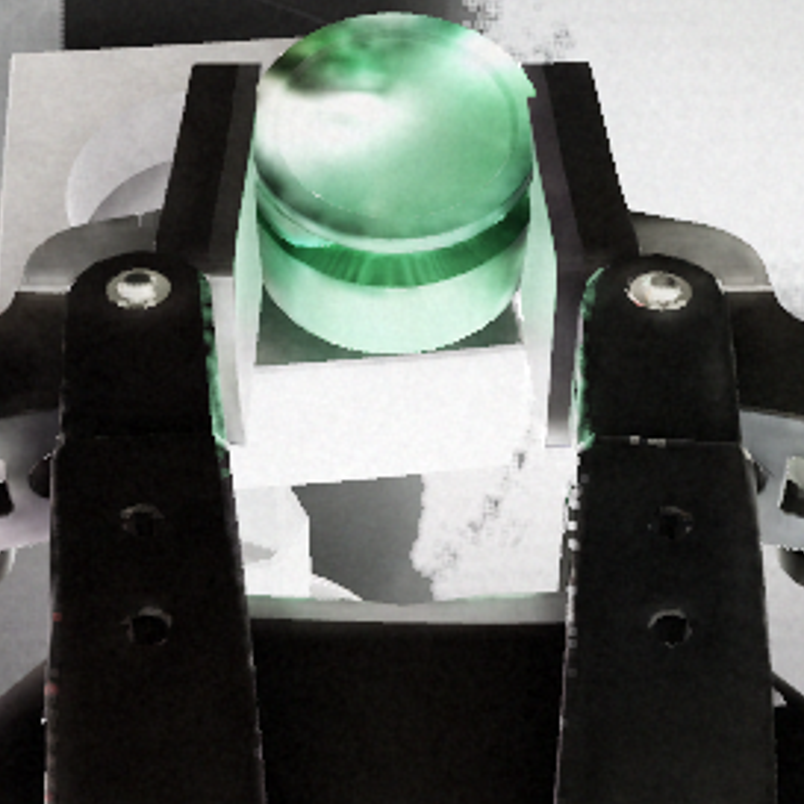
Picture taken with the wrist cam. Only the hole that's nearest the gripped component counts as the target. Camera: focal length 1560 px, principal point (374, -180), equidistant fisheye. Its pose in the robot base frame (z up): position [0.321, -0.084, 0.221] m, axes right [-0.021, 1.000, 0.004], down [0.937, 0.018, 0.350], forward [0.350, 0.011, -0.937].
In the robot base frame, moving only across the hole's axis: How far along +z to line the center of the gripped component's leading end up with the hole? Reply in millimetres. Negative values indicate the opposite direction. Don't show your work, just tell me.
-10
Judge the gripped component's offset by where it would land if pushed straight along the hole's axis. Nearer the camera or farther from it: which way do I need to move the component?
Farther from it.
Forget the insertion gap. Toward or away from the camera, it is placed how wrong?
Too much toward the camera
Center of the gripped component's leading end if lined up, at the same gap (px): (200, 162)
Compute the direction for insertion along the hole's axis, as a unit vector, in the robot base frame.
[0.96, 0.01, -0.27]
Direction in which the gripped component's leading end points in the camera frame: [0.01, 0.77, 0.63]
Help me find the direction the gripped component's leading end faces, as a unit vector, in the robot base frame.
[0.95, 0.03, -0.32]
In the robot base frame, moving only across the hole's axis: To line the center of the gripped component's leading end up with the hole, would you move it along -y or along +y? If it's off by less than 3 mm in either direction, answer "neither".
-y
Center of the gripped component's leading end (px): (392, 235)
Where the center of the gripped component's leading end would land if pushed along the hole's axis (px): (391, 260)
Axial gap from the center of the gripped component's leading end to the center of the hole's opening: 4 mm
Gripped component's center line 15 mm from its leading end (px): (392, 149)
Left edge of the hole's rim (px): (66, 190)
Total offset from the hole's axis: 24 mm
